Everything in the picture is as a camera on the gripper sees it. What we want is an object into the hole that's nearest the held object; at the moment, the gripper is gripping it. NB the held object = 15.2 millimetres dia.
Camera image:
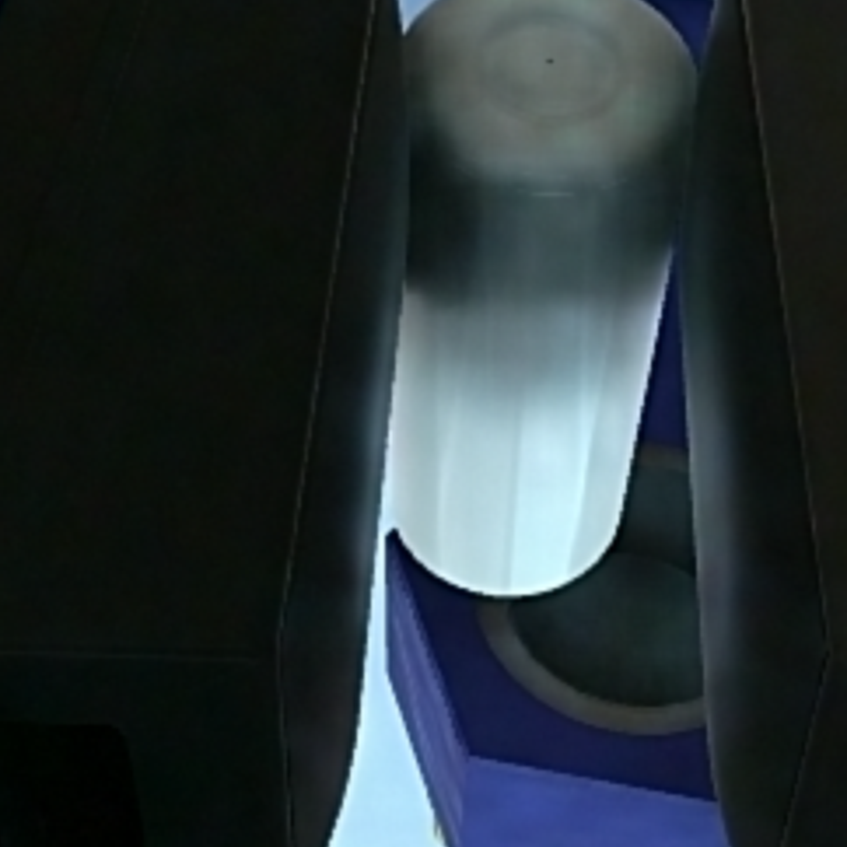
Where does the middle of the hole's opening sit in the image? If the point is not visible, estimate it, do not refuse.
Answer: [640, 579]
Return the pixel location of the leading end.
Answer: [506, 497]
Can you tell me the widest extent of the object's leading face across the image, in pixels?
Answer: 232
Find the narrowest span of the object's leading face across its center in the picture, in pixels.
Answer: 195
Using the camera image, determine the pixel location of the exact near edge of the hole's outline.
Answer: [623, 705]
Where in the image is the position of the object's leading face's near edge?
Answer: [487, 597]
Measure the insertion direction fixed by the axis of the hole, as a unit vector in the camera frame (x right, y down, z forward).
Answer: [-0.10, 0.58, 0.81]
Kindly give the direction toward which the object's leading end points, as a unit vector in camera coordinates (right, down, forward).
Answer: [-0.10, 0.57, 0.82]
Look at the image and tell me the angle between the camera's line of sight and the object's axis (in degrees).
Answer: 32
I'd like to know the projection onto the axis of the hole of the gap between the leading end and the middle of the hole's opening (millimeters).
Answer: 14.9
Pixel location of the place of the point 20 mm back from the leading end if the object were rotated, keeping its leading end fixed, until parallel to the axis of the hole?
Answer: [523, 304]
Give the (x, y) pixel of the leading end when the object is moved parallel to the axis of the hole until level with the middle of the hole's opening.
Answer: [495, 608]
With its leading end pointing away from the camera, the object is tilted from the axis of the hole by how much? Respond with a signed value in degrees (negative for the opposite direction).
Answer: 1
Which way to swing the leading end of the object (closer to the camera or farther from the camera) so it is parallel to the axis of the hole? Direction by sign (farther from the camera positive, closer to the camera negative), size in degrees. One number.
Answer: -1
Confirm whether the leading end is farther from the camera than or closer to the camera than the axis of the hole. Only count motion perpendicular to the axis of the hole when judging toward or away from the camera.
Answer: closer
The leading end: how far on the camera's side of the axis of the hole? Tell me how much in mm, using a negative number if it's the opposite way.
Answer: 4.3
